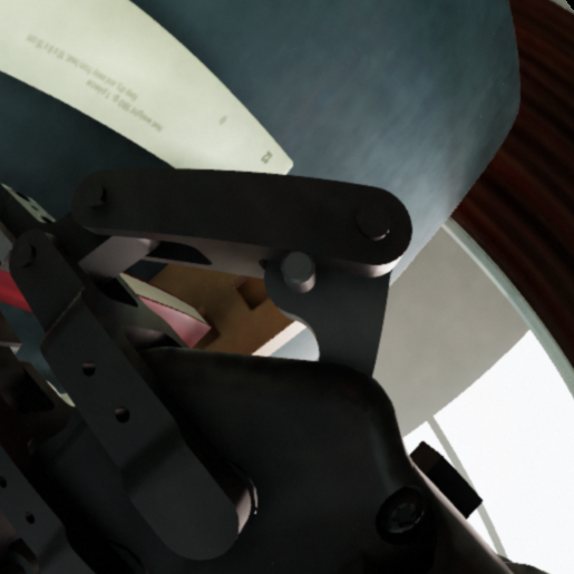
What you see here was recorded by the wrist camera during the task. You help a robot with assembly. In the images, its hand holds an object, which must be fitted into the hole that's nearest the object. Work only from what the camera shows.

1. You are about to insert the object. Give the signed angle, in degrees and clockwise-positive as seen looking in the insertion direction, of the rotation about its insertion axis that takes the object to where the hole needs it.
+7.6°

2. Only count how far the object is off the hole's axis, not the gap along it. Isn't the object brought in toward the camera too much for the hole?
Yes

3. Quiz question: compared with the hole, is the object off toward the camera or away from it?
Toward it
